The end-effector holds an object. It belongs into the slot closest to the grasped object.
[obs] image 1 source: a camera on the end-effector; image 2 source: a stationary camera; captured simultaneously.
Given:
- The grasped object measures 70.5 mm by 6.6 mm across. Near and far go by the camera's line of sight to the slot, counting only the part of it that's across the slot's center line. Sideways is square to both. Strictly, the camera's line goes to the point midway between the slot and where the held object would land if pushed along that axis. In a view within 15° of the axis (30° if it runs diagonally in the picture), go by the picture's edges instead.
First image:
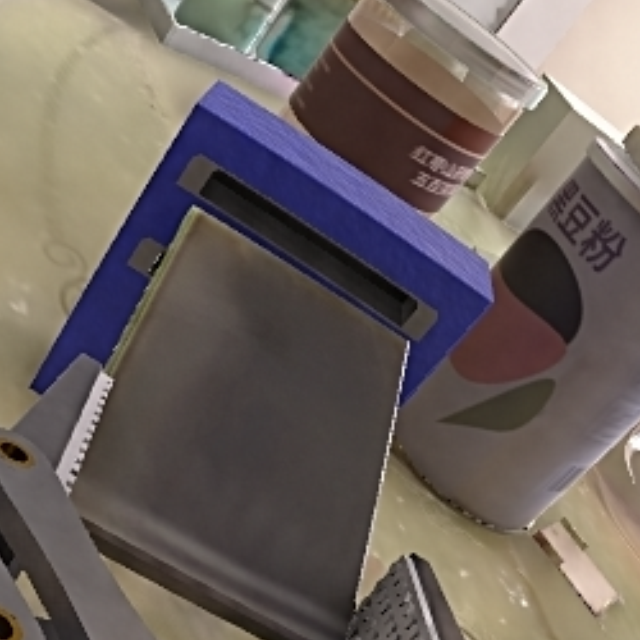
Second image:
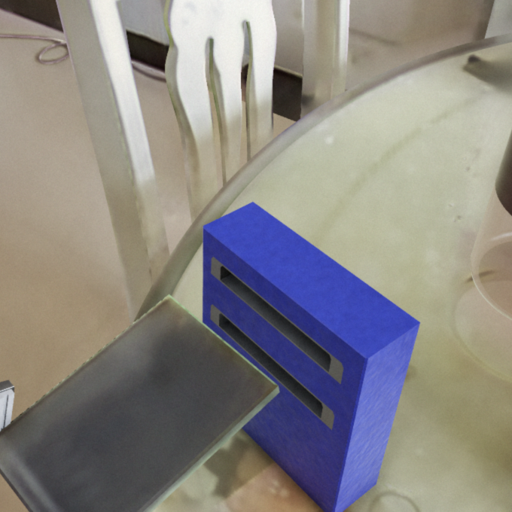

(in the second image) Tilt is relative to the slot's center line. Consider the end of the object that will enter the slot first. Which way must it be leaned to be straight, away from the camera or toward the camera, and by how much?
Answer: Away from the camera, 9°
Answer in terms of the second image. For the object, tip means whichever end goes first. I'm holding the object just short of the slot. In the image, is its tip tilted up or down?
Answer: Up
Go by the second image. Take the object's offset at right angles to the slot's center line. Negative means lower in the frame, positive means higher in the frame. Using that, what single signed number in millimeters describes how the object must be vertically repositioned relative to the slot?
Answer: -2 mm
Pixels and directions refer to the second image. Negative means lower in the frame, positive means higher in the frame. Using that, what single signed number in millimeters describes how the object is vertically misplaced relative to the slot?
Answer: +2 mm
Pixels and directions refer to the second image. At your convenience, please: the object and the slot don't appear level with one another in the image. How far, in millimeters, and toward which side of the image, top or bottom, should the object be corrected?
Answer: Toward the bottom, 2 mm
